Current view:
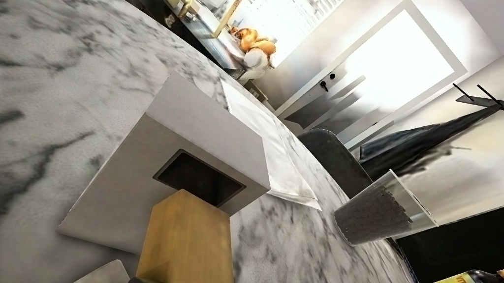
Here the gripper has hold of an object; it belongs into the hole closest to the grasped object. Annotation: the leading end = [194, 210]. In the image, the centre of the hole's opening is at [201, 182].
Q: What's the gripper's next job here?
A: Swing the object's rear end 5° to the left, pivoting on its leading end. Twist it 10° anticlockwise, as seen from its rear end. Move the object 1.0 mm to the right and 7.8 mm toward the viewer. Then push it straight in.
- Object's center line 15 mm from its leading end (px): [190, 252]
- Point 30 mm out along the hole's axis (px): [187, 267]
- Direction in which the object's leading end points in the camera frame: [-0.14, -0.64, 0.75]
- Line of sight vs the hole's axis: 50°
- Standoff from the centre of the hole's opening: 7.3 mm
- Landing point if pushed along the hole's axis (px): [196, 194]
